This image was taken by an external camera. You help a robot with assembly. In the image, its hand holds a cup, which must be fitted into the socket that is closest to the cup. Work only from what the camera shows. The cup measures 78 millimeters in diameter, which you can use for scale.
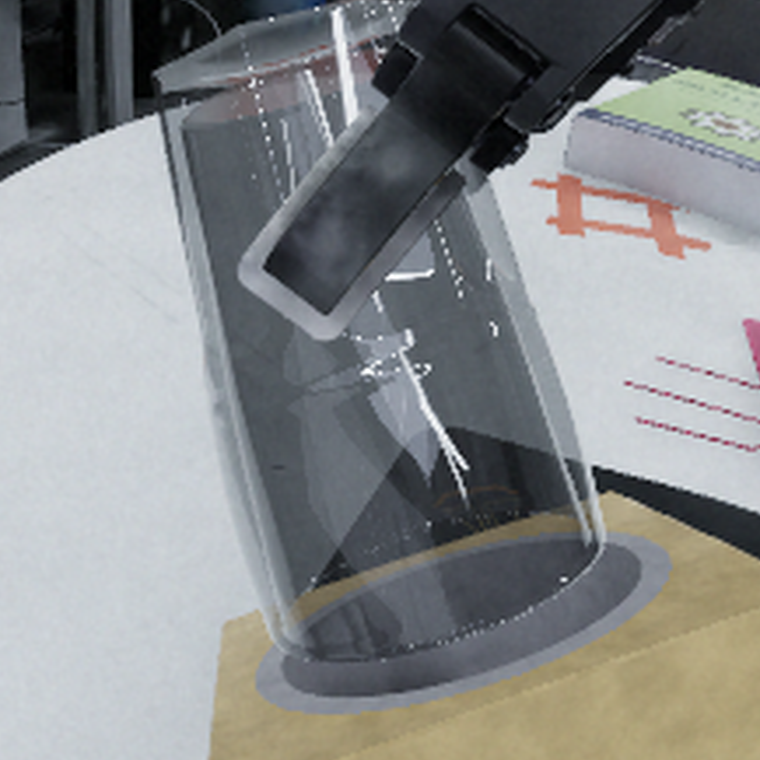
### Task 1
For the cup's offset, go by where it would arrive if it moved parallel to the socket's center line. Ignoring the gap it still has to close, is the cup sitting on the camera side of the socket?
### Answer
No

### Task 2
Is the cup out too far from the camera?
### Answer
Yes

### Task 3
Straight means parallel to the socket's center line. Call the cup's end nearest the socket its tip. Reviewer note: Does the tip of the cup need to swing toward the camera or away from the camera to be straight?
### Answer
The tip needs to swing 4° toward the camera.

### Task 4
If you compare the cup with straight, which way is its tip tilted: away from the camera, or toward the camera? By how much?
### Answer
Away from the camera, 4 degrees

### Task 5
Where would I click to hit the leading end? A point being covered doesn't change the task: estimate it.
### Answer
(435, 577)

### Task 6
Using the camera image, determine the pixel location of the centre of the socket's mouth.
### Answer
(458, 607)

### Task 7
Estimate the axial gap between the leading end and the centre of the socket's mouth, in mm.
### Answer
4 mm

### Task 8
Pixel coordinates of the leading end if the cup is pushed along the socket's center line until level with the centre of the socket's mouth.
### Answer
(441, 595)

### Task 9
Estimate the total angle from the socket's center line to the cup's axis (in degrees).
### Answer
4°
